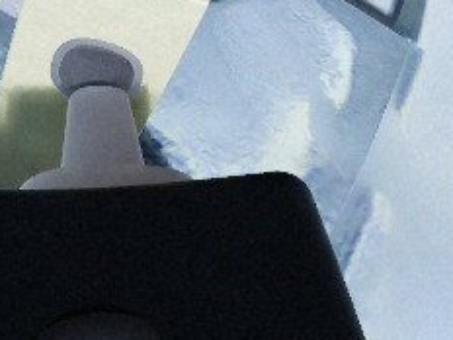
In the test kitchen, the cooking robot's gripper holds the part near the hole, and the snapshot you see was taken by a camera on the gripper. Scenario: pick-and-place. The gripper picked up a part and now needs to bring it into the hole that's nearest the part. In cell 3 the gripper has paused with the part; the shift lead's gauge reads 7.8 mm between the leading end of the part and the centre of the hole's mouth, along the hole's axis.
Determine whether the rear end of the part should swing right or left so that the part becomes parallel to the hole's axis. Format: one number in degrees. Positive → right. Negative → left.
-13.7

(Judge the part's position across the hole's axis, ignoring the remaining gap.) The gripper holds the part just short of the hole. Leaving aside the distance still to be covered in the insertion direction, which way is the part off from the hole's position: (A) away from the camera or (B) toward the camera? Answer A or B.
A

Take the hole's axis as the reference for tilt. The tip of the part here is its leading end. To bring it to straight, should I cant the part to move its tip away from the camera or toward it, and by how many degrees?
Tip away from the camera, 12.0°

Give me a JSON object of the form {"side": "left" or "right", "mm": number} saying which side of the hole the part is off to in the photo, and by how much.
{"side": "right", "mm": 2}

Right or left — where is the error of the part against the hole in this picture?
Right
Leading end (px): (98, 100)
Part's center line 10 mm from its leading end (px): (100, 133)
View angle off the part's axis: 60.6 deg
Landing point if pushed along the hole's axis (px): (102, 81)
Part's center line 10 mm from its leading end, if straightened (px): (92, 127)
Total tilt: 18.1 deg
